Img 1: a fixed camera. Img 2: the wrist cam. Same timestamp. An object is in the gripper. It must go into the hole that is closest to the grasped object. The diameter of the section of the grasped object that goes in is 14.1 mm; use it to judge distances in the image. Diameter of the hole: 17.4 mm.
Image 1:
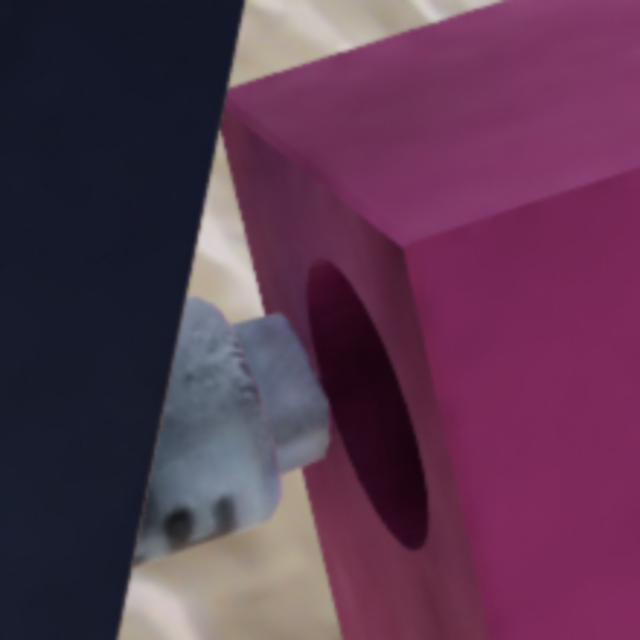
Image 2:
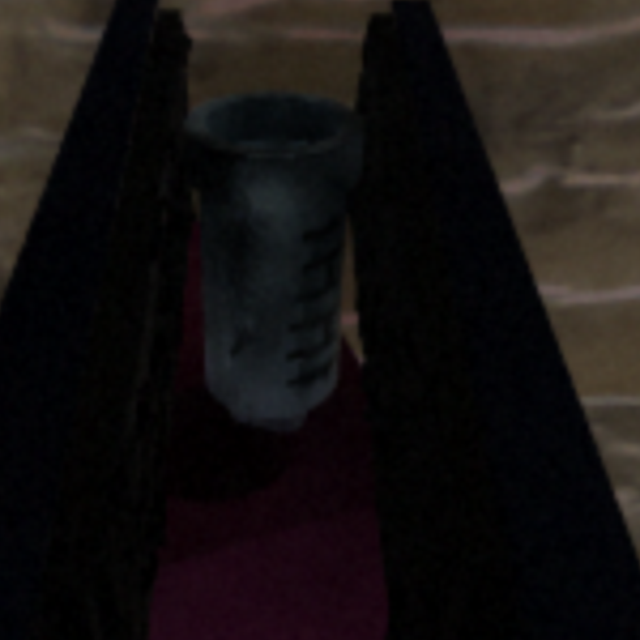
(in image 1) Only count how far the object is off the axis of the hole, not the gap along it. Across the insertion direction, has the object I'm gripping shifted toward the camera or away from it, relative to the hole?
It has shifted away from the camera.
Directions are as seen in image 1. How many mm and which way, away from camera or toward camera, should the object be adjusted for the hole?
5.6 mm toward the camera.
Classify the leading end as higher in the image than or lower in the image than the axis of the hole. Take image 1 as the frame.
Higher
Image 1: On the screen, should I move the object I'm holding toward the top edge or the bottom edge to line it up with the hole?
bottom
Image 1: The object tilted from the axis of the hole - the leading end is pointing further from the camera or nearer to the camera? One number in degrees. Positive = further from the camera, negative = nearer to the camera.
-1
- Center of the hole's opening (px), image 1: (366, 404)
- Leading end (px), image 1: (308, 383)
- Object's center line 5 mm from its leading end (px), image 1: (227, 409)
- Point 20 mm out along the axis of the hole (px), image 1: (35, 515)
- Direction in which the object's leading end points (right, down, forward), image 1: [0.95, -0.30, 0.13]
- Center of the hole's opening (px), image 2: (217, 437)
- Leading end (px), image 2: (272, 410)
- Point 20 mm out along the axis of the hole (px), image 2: (211, 270)
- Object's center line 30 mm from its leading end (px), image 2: (273, 152)
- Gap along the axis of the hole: 1.5 mm
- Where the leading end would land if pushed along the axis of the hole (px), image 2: (272, 422)
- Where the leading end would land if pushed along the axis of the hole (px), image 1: (332, 375)
